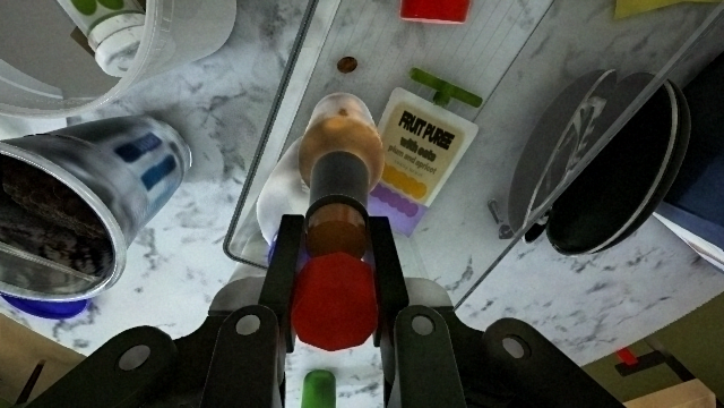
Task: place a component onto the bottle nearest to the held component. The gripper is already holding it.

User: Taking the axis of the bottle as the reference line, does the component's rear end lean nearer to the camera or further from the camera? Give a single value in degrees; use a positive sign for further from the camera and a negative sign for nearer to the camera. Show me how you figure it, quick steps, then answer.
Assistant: If it were straight, the component would be seen about 45° from end-on
It's seen about 41° from end-on
Its rear end leans 45 - 41 = 4° nearer to the camera, so its leading end points further from the camera
Answer: -4
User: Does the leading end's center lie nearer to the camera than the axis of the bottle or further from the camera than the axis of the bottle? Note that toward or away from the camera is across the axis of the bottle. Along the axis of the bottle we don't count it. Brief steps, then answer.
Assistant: Leading end at (336, 285), bottle at (336, 246)
Gap along the axis ≈ 12.9 mm
Pushed straight on, it lands at (336, 257)
Its miss has a component of 11.5 px further from the camera
Scale that way ≈ 2.38 px/mm
Offset = 11.5 / 2.38 = 4.8 mm
Answer: further
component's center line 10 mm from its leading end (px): (336, 310)
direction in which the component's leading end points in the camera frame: [-0.07, -0.43, 0.90]
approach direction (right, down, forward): [-0.06, -0.49, 0.87]
